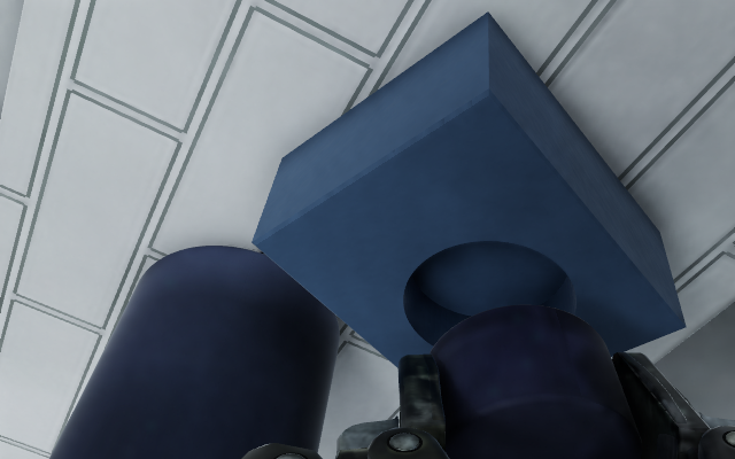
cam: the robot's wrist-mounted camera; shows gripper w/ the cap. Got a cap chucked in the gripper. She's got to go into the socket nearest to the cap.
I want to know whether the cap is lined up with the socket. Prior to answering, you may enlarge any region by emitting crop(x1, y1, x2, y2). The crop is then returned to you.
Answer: crop(250, 39, 670, 459)
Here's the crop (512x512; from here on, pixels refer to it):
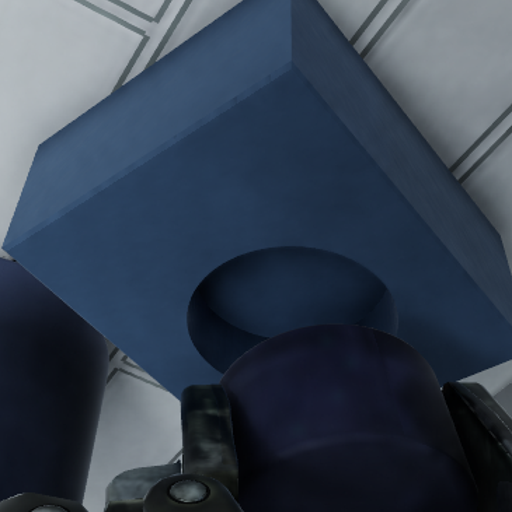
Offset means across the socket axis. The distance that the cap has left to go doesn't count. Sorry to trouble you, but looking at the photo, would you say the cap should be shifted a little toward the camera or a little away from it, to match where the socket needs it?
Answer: away
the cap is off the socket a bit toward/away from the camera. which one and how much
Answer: toward, 0.9 mm
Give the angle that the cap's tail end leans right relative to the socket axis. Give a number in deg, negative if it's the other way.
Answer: +7
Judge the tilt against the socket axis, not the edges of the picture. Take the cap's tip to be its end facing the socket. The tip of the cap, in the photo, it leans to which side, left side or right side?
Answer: left
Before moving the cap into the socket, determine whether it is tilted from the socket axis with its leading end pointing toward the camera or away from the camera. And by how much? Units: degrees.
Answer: Away, 5°
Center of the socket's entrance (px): (290, 325)
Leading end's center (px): (323, 407)
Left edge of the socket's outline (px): (187, 325)
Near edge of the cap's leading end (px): (321, 321)
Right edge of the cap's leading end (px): (438, 398)
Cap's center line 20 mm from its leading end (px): (341, 492)
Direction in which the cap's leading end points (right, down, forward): [0.01, -0.56, 0.83]
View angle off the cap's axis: 46°
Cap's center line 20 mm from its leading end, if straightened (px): (327, 499)
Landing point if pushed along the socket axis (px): (319, 321)
